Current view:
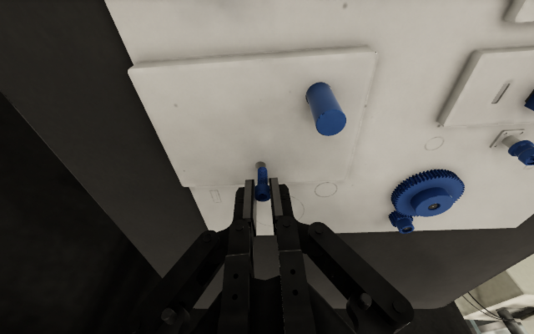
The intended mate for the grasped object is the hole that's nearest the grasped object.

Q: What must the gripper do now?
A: Swing the grasped object's back end 2° towards the camera, pivoting on its leading end. Move the grasped object 1.8 mm left and 2.1 mm towards the camera. Then guide it straight in.
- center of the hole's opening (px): (260,165)
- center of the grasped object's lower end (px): (262,170)
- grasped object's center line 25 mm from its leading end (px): (262,193)
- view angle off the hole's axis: 42°
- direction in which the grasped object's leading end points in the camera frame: [-0.02, -0.70, 0.72]
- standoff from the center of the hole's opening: 3.4 mm
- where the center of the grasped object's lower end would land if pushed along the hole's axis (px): (262,167)
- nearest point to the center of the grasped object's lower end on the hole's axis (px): (260,168)
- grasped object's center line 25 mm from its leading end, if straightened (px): (261,192)
